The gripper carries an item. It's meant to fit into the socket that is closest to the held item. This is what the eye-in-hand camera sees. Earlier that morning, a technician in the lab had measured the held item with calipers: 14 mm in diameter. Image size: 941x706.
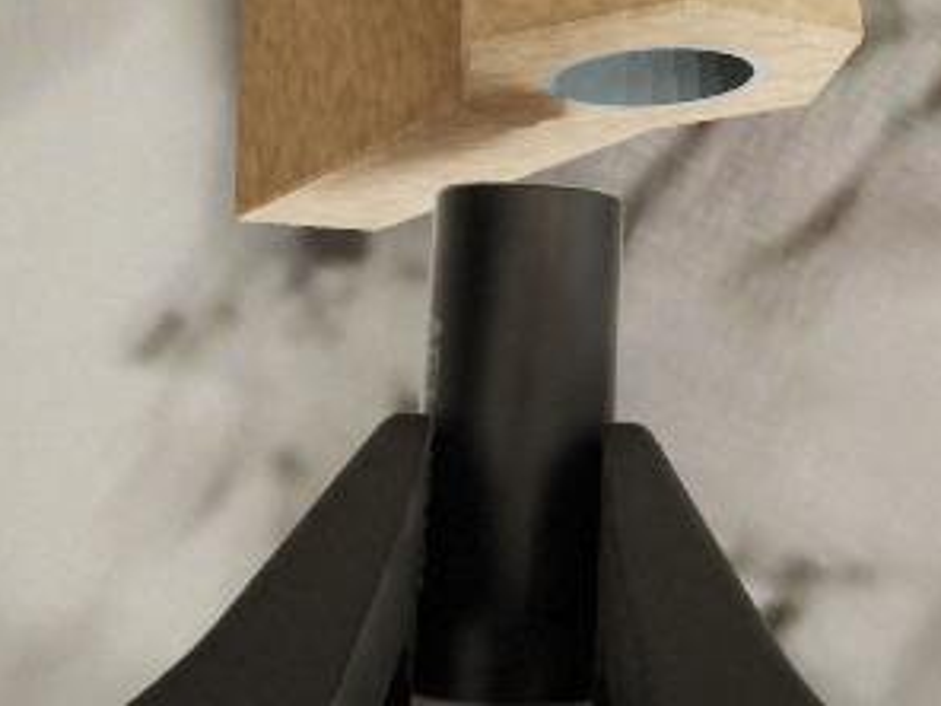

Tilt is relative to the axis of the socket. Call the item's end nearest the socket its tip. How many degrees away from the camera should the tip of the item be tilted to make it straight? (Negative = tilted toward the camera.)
5.1°

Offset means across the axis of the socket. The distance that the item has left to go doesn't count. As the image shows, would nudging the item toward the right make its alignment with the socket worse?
No

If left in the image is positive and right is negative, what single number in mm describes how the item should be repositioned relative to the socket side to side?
-10 mm

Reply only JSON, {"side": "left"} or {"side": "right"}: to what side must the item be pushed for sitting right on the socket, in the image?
{"side": "right"}

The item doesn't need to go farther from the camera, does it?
No, it doesn't.

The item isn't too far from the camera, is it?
Yes, it is.

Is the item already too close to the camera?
No

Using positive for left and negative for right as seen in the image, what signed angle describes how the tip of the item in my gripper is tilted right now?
-5.3°

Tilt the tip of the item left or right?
Left

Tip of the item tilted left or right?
Right
